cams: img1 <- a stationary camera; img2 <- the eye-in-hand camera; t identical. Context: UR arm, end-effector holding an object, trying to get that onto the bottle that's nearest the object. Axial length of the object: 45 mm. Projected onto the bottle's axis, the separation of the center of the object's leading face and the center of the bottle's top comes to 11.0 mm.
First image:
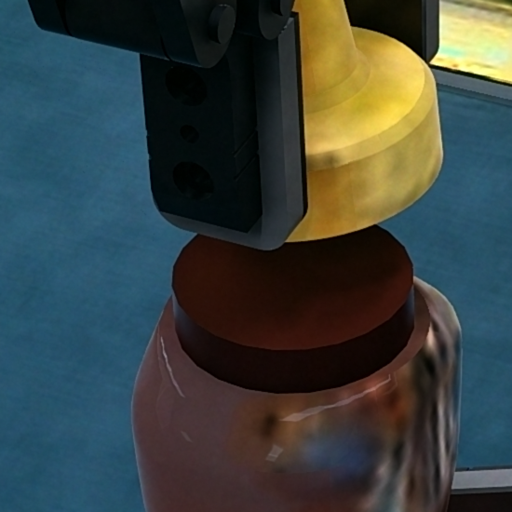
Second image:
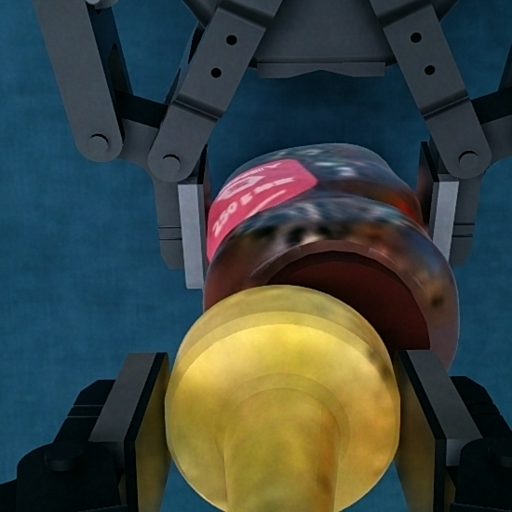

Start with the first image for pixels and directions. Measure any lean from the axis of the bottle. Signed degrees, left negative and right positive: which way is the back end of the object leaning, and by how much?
-3°
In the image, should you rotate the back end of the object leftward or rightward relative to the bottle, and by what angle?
Rightward, 3°
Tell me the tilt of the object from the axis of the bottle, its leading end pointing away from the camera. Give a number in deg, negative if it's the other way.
-3
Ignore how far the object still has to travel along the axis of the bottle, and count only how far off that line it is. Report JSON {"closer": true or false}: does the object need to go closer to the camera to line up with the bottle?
{"closer": true}
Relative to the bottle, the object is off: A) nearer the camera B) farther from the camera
B
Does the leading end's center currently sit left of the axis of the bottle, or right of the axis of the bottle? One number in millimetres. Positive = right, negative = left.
2.7
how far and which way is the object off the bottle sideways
2.7 mm right
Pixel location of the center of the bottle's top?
[292, 274]
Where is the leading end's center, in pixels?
[305, 169]
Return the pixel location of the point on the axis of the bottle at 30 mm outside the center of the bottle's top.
[284, 110]
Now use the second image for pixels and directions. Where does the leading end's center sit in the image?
[281, 387]
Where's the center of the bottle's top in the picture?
[338, 350]
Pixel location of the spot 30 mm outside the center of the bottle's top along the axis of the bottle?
[354, 415]
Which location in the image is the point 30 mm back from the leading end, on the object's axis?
[282, 476]
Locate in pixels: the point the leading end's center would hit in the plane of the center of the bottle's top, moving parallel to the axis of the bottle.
[280, 365]
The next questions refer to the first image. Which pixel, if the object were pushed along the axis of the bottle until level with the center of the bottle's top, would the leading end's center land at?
[307, 228]
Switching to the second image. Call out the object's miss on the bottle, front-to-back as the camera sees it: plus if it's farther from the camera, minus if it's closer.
+1.3 mm
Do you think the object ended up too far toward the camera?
No
